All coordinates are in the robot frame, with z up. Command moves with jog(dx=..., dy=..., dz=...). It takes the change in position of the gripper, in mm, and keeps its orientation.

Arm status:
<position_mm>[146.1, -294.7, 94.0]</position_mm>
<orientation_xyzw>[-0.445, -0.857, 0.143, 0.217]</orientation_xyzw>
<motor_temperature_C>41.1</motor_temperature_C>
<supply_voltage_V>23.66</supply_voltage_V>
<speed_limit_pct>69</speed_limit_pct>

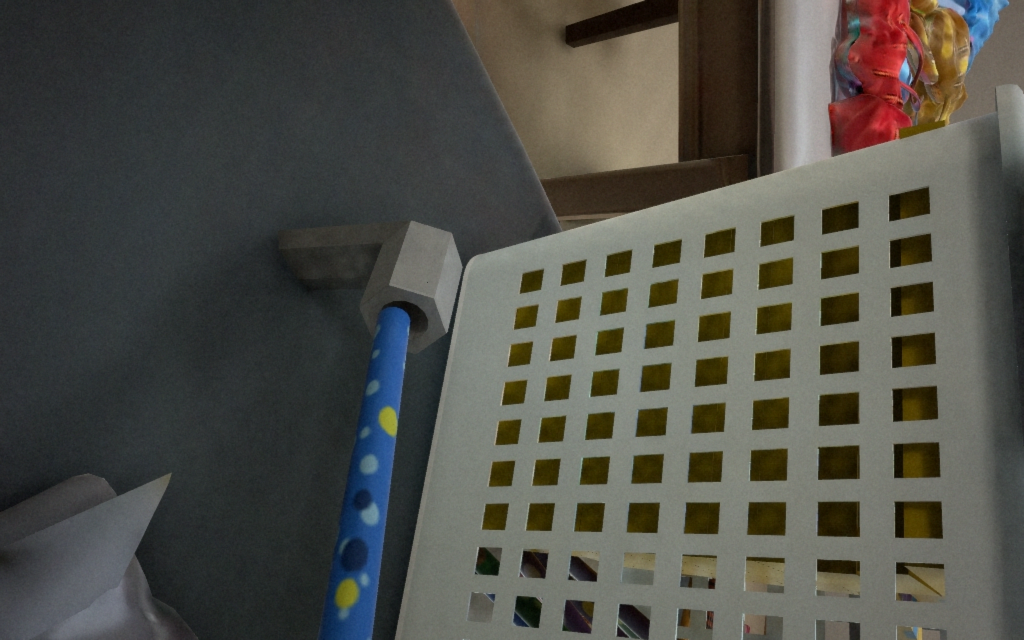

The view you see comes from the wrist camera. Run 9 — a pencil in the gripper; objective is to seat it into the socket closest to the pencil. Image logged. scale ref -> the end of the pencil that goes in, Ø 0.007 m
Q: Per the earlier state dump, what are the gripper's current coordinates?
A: [146.1, -294.7, 94.0]
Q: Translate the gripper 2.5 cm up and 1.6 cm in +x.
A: jog(dx=16.0, dy=0.0, dz=25.0)
